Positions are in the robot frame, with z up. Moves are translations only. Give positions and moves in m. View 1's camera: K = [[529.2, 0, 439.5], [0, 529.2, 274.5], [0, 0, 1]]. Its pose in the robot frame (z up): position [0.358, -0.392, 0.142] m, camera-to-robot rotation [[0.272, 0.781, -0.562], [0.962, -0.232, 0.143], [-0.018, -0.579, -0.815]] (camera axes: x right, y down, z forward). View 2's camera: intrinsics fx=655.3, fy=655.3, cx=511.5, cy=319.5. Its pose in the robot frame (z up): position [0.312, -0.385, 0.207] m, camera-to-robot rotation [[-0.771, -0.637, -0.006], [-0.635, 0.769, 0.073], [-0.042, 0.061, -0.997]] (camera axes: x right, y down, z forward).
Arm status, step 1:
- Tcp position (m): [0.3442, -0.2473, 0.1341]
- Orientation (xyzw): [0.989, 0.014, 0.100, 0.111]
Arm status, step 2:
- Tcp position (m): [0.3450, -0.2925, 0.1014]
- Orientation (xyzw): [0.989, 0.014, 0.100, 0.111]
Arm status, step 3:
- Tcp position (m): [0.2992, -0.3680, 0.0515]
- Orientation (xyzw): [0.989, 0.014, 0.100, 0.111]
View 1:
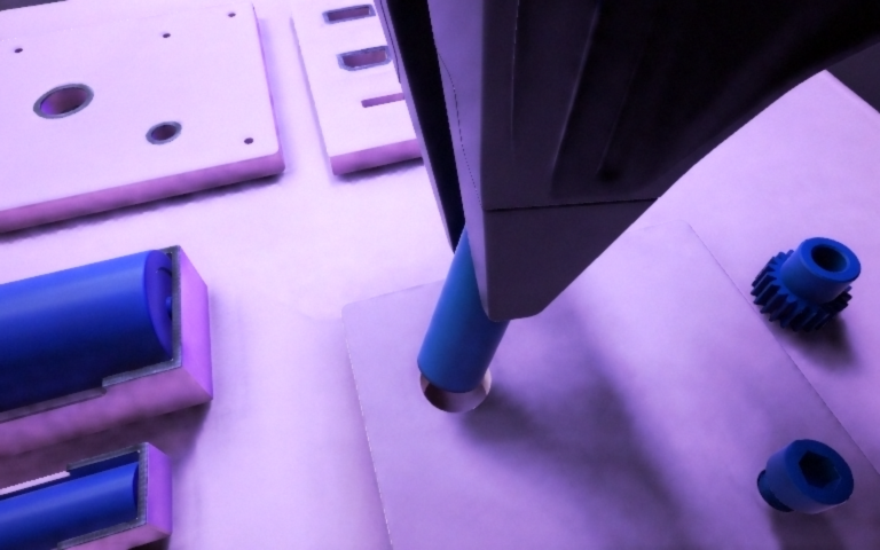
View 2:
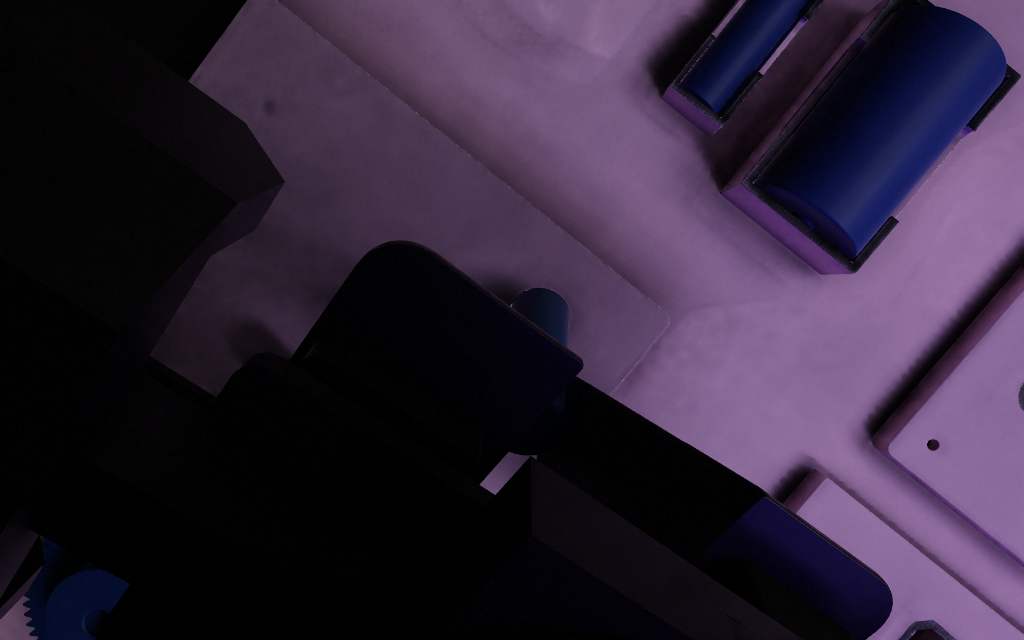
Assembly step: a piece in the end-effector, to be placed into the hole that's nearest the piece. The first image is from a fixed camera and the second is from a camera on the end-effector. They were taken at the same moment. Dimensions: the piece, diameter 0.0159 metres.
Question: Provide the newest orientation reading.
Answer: [0.989, 0.014, 0.100, 0.111]

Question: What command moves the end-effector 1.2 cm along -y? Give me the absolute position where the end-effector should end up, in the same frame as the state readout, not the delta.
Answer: [0.2992, -0.3800, 0.0515]

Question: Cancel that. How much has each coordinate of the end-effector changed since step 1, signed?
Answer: [-0.0450, -0.1207, -0.0826]

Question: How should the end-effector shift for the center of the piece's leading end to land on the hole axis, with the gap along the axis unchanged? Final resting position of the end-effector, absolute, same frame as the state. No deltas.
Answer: [0.2984, -0.3663, 0.0515]
